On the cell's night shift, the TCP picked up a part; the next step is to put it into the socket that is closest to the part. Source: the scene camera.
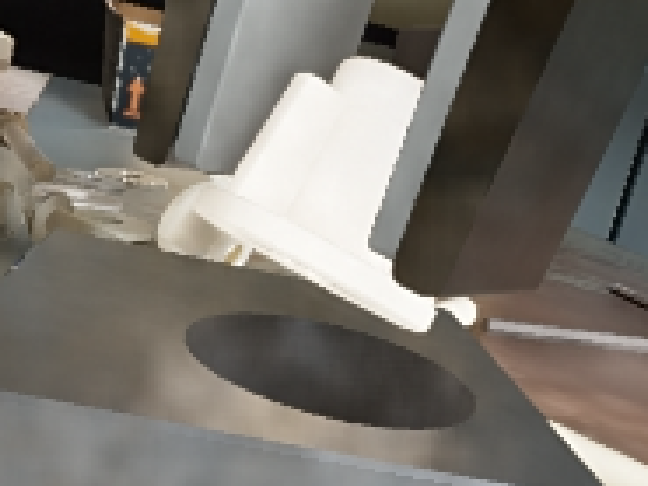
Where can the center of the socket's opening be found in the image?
(330, 363)
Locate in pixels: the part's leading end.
(306, 271)
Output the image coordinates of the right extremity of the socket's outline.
(476, 399)
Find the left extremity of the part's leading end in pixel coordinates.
(192, 210)
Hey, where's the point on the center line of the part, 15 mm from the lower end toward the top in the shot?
(385, 127)
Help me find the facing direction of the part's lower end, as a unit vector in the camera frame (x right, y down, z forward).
[-0.48, 0.88, -0.01]
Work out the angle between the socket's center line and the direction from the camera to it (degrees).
72°
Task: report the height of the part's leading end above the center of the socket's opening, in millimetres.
8.0 mm
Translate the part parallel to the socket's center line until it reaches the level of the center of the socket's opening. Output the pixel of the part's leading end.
(287, 353)
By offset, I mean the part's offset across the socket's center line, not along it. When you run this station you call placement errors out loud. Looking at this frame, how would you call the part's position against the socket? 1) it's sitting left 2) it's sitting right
1
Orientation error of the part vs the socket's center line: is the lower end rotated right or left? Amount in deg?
left, 15°
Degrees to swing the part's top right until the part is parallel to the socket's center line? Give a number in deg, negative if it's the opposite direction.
-15
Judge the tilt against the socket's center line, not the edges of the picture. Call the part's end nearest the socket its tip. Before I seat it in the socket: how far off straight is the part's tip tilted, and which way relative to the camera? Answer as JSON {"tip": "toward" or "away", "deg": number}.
{"tip": "toward", "deg": 15}
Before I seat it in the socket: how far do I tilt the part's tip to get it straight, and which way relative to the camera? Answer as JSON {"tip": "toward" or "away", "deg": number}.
{"tip": "away", "deg": 15}
